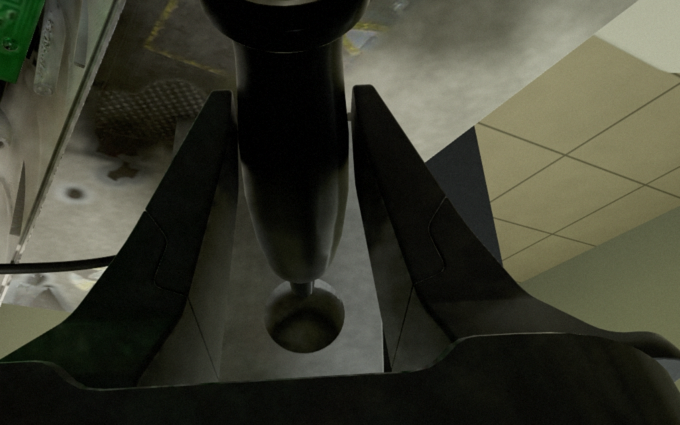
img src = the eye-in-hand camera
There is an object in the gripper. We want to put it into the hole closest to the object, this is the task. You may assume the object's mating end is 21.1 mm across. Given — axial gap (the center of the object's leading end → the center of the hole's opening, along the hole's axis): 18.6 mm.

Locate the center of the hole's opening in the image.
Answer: [304, 313]

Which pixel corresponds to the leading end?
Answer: [302, 286]

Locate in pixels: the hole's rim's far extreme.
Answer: [303, 276]

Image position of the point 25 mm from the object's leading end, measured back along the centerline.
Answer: [300, 252]

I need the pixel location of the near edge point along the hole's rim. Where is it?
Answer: [305, 353]

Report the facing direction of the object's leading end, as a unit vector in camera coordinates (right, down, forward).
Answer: [-0.03, 0.47, 0.88]

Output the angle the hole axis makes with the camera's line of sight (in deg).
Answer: 19.9

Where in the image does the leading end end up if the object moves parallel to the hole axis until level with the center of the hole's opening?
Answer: [303, 307]

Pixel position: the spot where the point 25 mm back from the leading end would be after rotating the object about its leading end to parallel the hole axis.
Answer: [301, 252]

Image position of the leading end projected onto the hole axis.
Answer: [303, 293]

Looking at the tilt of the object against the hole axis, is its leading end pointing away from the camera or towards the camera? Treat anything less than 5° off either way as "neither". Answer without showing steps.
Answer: neither

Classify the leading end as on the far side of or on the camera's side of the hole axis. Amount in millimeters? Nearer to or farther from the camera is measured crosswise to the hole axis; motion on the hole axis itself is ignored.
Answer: 2 mm to the far side

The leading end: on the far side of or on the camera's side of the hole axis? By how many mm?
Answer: 2 mm to the far side
